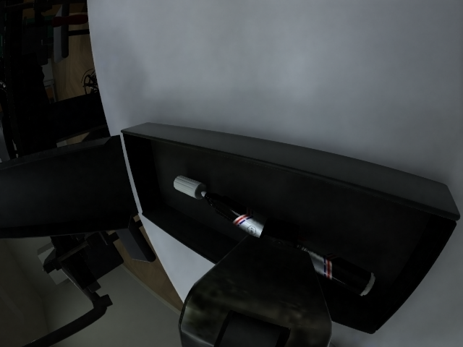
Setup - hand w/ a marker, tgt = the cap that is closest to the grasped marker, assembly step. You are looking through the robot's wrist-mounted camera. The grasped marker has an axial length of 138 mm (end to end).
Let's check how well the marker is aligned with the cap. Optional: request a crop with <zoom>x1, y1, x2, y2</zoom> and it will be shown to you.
<zoom>140, 150, 240, 250</zoom>
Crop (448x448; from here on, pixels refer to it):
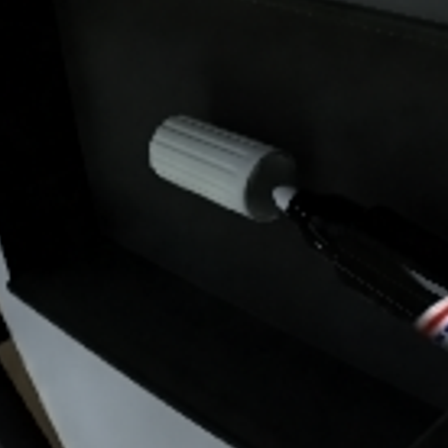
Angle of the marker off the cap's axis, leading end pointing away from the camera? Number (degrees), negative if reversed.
-4
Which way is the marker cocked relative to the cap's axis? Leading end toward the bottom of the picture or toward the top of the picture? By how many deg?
8 degrees up
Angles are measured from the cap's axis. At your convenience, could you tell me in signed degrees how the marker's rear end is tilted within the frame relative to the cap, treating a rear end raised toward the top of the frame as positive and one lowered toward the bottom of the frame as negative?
-8°
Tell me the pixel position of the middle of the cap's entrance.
(272, 186)
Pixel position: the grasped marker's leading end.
(275, 190)
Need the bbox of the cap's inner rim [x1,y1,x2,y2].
[249, 155, 294, 217]
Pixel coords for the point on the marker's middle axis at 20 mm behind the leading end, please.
(359, 241)
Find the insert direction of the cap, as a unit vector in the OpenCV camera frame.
[-0.79, -0.23, 0.56]
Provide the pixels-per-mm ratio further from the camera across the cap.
3.6
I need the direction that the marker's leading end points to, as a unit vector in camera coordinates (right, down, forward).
[-0.77, -0.38, 0.51]
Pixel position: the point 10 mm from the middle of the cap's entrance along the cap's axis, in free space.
(313, 202)
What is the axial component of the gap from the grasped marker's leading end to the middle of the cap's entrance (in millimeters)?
2.3
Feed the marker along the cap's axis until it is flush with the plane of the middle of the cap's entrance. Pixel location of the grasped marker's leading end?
(266, 186)
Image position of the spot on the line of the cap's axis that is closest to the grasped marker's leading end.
(281, 190)
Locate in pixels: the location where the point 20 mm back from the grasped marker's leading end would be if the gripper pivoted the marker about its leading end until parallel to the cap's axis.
(361, 224)
